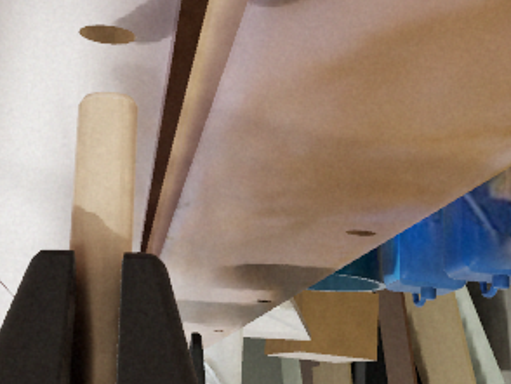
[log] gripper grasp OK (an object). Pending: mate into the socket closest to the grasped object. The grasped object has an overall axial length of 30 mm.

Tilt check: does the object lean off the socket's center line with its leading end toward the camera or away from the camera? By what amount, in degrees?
Away, 1°

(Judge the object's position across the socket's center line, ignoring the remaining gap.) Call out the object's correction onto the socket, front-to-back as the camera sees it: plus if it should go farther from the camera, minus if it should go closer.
-3 mm

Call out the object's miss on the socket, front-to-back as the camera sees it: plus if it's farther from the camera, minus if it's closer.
+3 mm

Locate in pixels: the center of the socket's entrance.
(107, 34)

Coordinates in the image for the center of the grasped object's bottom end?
(108, 99)

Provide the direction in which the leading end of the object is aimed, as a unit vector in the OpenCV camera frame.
[0.02, -0.93, 0.36]

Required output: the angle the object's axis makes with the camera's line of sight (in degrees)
73°

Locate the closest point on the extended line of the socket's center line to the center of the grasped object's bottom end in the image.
(100, 89)

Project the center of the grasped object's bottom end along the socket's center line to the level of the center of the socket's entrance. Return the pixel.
(114, 45)

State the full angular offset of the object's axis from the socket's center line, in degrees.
4°
